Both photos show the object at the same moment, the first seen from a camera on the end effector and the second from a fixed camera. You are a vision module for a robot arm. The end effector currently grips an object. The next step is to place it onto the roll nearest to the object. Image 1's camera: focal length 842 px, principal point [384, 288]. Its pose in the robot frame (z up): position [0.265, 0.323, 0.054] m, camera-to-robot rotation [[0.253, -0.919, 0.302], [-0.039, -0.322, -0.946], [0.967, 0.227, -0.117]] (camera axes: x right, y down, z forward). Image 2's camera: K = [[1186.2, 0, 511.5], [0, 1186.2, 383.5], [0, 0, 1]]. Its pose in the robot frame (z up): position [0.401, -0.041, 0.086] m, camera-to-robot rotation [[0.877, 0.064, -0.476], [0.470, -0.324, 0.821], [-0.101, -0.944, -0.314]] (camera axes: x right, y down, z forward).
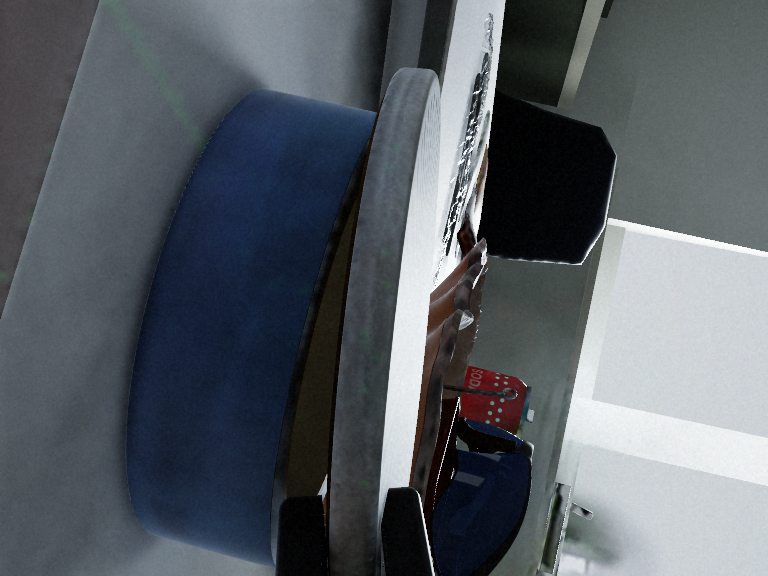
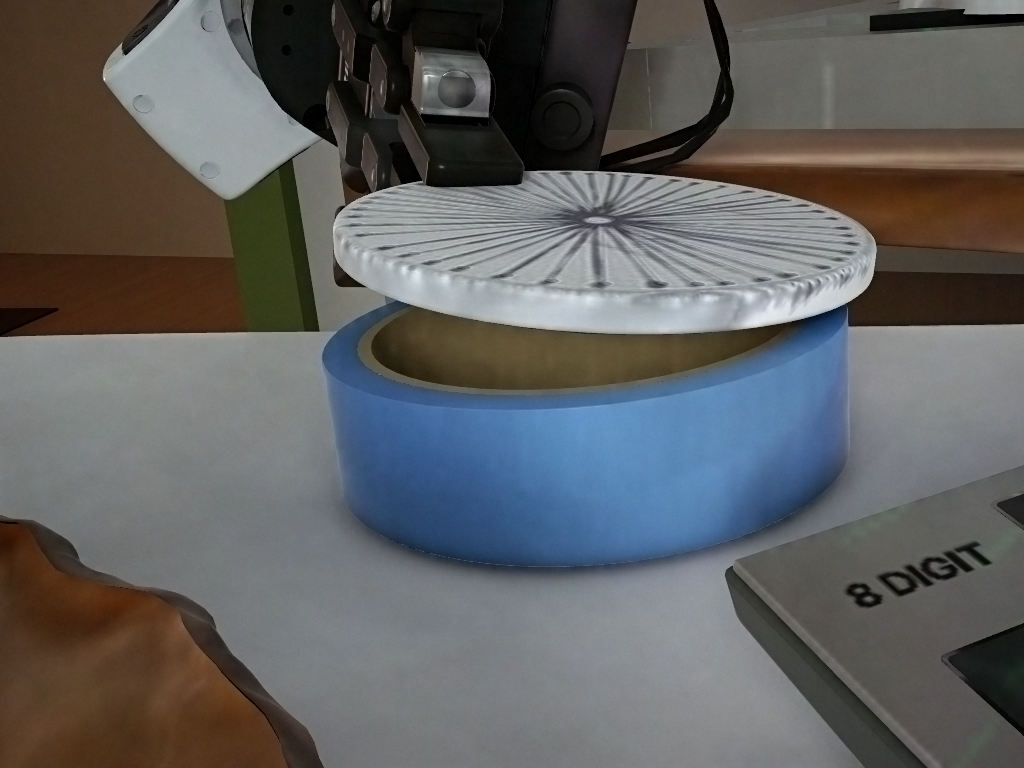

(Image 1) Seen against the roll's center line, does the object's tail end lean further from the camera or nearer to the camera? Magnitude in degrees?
0°
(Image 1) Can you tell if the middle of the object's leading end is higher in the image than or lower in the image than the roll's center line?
higher
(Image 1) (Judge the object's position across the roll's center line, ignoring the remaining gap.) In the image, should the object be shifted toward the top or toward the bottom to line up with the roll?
Toward the bottom
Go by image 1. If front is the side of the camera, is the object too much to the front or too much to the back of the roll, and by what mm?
Too much to the front, 16.1 mm.
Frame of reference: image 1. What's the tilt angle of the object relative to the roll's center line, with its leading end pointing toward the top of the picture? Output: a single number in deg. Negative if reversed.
-8
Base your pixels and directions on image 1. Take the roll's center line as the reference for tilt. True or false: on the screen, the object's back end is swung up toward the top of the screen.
True
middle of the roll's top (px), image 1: [344, 341]
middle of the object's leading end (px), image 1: [373, 341]
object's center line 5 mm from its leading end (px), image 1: [399, 344]
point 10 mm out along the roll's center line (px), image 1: [390, 352]
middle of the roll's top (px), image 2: [580, 320]
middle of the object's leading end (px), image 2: [599, 257]
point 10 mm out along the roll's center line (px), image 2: [576, 267]
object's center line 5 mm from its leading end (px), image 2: [601, 232]
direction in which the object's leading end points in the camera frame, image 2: [-0.02, 0.93, 0.35]
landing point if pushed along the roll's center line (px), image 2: [603, 297]
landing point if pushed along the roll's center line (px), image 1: [334, 331]
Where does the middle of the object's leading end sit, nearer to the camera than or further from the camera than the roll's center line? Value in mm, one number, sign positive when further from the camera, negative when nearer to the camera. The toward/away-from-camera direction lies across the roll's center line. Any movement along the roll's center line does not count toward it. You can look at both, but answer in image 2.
15.5
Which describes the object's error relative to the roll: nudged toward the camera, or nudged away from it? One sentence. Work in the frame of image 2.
It's nudged away from the camera.
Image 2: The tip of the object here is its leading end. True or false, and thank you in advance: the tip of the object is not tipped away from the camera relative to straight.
False
